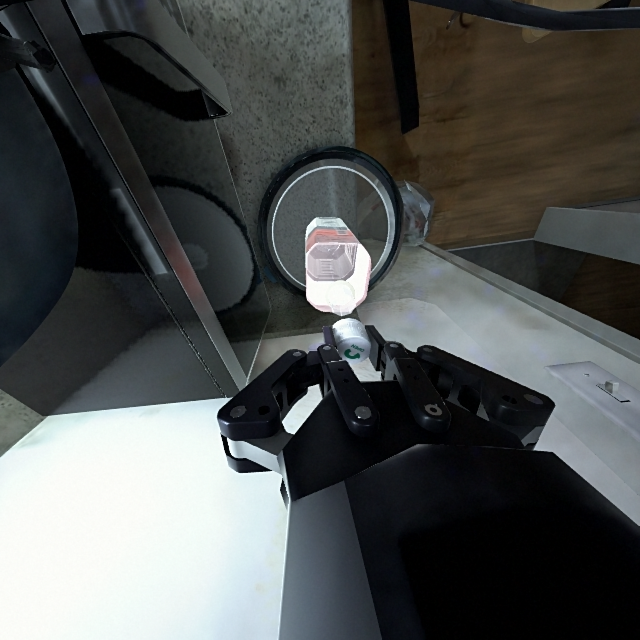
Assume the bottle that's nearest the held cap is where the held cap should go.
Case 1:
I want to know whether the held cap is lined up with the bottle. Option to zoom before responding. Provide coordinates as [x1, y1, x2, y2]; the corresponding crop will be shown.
[290, 280, 390, 380]
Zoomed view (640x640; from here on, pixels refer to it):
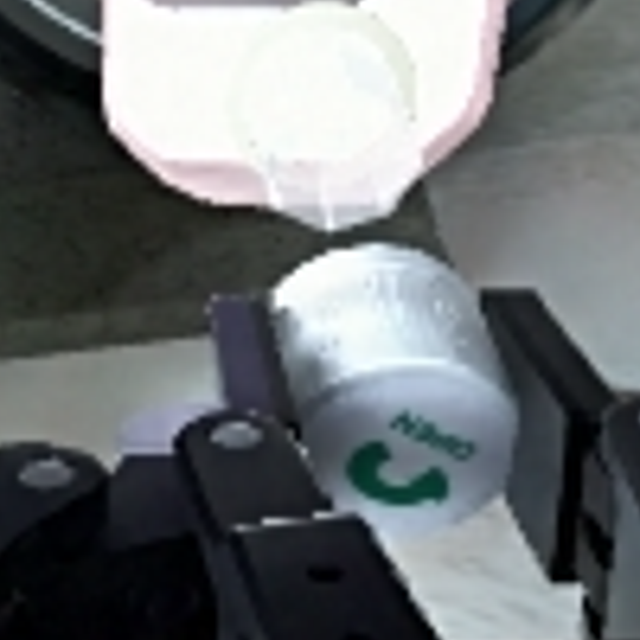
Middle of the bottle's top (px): (339, 161)
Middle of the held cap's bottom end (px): (363, 340)
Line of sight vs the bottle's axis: 30 degrees
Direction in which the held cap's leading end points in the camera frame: [-0.05, -0.56, 0.83]
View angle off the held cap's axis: 39 degrees
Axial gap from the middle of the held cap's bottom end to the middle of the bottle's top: 31.8 mm
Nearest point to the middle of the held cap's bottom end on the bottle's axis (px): (370, 280)
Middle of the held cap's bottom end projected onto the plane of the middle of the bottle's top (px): (335, 216)
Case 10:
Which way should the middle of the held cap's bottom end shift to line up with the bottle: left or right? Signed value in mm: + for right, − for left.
2.7
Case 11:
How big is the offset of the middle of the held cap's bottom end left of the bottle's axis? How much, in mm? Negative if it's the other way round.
2.7
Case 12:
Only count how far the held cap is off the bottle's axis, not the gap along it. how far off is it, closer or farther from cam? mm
farther, 9.3 mm
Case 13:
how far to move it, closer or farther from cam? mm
closer, 9.3 mm
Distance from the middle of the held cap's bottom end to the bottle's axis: 9.7 mm
